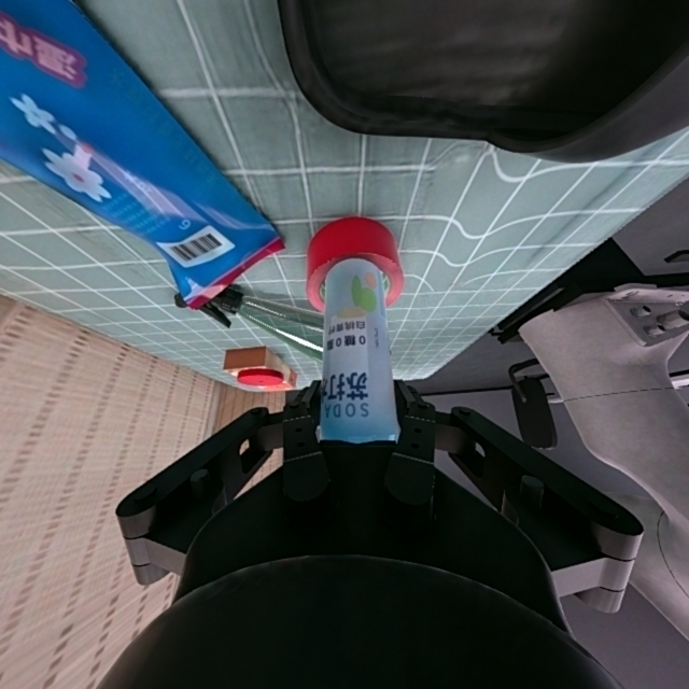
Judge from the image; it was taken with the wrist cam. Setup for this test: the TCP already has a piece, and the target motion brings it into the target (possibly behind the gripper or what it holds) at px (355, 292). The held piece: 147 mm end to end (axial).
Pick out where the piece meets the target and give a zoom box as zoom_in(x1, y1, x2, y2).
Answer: zoom_in(200, 120, 590, 510)
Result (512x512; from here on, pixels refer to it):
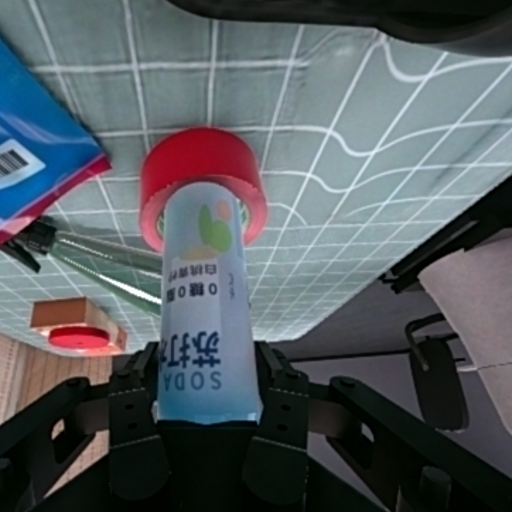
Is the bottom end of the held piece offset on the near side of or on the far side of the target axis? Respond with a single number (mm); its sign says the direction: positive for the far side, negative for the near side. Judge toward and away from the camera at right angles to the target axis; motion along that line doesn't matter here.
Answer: -28.6
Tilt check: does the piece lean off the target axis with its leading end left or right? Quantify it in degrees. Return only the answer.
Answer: Right, 4 degrees
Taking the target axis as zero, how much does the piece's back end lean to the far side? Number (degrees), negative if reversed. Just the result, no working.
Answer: 1
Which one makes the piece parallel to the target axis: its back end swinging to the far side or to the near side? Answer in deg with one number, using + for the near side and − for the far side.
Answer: 1
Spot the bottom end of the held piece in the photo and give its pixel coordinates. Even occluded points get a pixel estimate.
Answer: [201, 205]
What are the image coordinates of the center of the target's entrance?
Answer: [203, 226]
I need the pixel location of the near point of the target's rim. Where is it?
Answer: [199, 192]
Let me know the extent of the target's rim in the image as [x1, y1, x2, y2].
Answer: [157, 191, 249, 252]
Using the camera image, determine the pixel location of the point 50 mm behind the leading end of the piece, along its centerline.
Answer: [203, 268]
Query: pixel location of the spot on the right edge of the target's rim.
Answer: [250, 220]
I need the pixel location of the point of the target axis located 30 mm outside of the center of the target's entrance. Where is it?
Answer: [206, 258]
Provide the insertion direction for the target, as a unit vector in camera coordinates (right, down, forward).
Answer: [-0.07, -0.91, 0.41]
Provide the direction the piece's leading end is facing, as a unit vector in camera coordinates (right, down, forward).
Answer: [-0.01, -0.92, 0.38]
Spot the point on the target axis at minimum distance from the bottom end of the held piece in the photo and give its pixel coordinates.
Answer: [203, 230]
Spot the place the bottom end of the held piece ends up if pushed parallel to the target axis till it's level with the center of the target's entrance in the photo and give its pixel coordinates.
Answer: [201, 201]
